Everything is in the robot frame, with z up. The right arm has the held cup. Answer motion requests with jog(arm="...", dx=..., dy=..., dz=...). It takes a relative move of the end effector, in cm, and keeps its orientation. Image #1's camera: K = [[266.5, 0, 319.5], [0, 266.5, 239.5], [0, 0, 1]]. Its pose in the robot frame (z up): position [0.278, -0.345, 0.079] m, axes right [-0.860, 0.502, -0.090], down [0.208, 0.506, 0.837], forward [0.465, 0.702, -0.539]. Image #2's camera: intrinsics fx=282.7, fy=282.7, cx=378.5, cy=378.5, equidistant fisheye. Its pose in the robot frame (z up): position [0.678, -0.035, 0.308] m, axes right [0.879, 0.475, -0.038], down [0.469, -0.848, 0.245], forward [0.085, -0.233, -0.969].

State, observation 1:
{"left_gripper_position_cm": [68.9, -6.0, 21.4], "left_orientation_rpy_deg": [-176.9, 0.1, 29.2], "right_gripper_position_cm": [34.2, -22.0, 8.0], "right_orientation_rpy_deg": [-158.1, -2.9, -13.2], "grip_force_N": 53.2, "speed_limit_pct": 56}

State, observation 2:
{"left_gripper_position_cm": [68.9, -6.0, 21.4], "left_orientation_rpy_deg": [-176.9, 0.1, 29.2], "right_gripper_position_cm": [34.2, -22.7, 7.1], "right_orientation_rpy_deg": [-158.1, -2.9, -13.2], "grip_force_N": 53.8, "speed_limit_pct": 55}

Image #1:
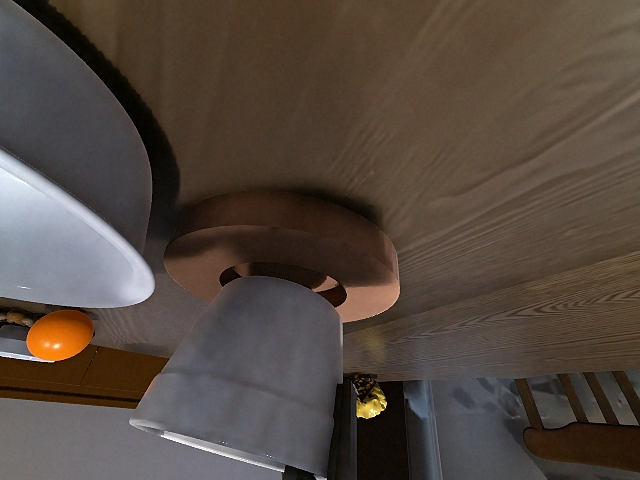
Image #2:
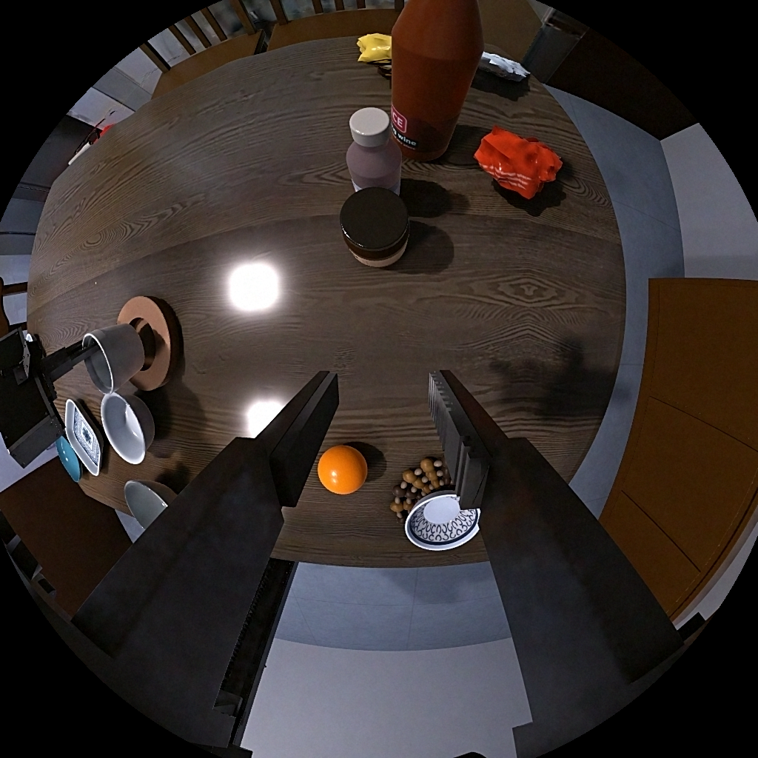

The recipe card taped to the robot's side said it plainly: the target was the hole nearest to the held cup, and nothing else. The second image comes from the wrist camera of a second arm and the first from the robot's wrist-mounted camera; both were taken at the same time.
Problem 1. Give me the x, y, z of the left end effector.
[68.9, -6.0, 21.4]
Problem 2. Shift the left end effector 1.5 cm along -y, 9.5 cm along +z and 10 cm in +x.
jog(arm="left", dx=10.0, dy=-1.5, dz=9.5)
